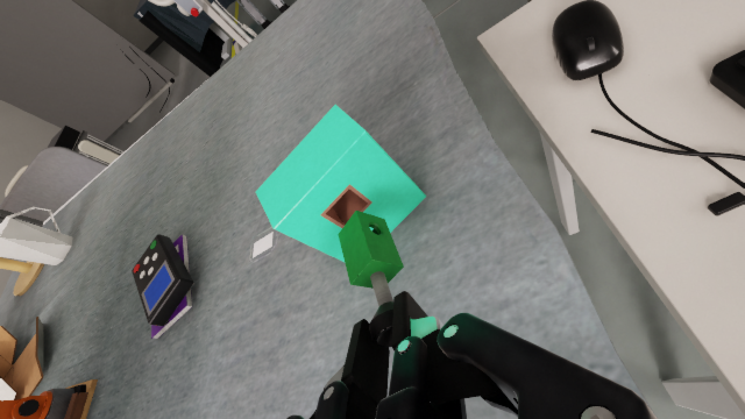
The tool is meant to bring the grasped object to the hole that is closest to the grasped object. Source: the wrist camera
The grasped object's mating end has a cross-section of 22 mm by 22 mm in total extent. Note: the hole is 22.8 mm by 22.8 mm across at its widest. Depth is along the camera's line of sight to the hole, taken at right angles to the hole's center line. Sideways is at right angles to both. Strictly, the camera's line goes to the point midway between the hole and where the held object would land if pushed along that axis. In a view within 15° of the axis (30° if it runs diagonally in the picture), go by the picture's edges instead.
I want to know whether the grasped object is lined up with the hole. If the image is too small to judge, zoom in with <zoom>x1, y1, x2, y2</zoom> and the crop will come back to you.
<zoom>310, 180, 500, 370</zoom>
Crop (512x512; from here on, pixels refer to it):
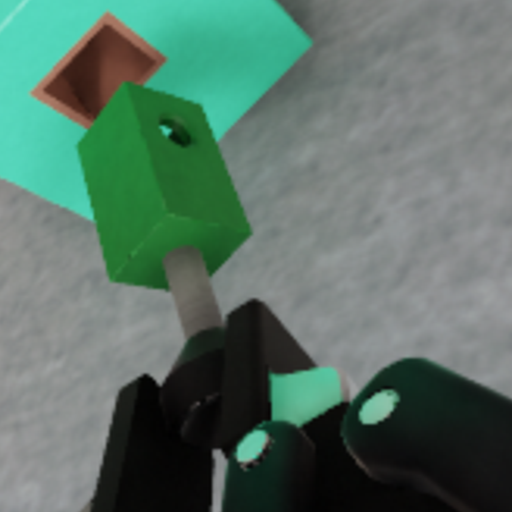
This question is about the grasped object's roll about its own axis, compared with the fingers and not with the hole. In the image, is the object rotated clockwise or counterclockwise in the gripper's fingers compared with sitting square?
counterclockwise
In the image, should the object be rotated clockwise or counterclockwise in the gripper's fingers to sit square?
clockwise
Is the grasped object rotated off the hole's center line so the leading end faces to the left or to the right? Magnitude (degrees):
Right, 15°
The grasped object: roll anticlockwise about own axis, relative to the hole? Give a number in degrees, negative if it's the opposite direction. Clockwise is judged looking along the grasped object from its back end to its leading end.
20
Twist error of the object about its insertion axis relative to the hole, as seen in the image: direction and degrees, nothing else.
counterclockwise 20°
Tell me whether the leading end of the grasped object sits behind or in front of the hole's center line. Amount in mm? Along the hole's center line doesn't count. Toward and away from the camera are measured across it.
In front, 2 mm
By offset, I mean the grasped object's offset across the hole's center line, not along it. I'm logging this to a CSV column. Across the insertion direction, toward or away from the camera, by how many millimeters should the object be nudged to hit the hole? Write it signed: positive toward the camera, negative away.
-2
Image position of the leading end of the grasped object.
(138, 124)
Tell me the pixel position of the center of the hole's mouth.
(101, 75)
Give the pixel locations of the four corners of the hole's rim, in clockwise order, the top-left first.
(106, 22), (157, 62), (96, 124), (41, 90)
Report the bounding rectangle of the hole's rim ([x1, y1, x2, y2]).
[41, 22, 157, 124]
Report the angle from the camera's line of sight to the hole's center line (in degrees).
46°
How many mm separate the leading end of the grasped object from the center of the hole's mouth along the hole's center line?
21 mm
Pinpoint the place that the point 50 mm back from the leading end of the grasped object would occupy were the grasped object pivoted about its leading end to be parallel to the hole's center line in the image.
(259, 280)
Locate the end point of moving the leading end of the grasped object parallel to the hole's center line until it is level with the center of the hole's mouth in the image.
(98, 71)
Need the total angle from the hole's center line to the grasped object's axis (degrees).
15°
